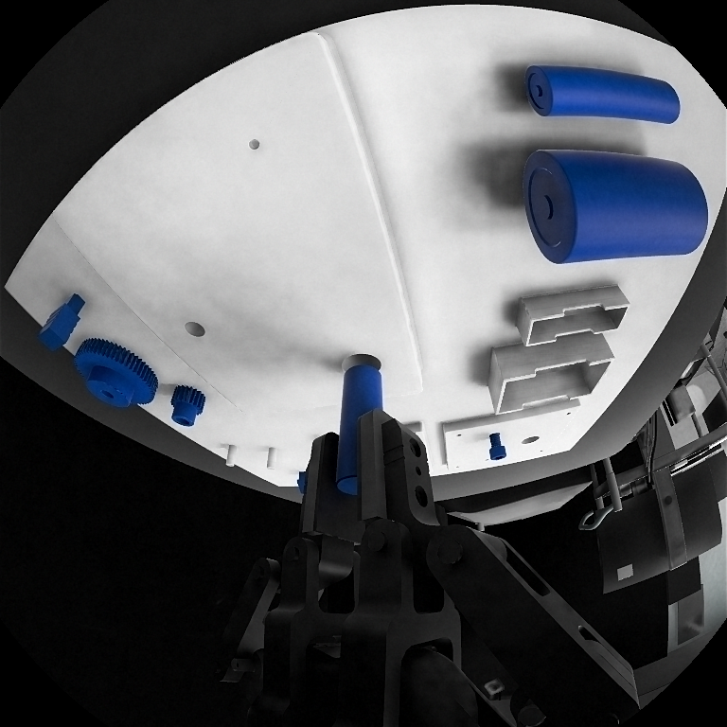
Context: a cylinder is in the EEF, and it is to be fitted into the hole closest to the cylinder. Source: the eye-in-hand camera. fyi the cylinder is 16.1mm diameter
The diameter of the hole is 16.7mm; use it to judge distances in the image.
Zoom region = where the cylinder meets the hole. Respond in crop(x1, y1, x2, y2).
crop(290, 310, 420, 440)
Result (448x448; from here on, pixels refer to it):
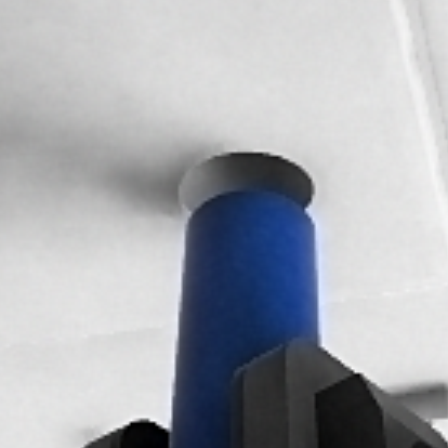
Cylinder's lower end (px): [250, 234]
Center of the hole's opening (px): [246, 193]
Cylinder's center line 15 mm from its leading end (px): [248, 329]
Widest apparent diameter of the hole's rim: 132 px
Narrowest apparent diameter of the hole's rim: 77 px
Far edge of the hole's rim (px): [247, 230]
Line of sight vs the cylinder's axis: 45.9°
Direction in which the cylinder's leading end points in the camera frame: [0.01, -0.68, 0.73]
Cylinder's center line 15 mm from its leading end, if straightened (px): [251, 342]
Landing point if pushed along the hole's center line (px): [250, 192]
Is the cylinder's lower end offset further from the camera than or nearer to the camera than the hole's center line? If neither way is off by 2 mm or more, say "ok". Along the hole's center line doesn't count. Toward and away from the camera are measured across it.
ok
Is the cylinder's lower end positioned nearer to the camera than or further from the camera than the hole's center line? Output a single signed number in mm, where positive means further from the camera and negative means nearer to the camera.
0
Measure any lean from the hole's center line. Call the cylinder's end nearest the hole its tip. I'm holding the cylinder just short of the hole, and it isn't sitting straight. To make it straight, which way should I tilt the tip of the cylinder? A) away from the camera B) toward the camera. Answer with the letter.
B
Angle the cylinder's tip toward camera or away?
toward
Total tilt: 11.1°
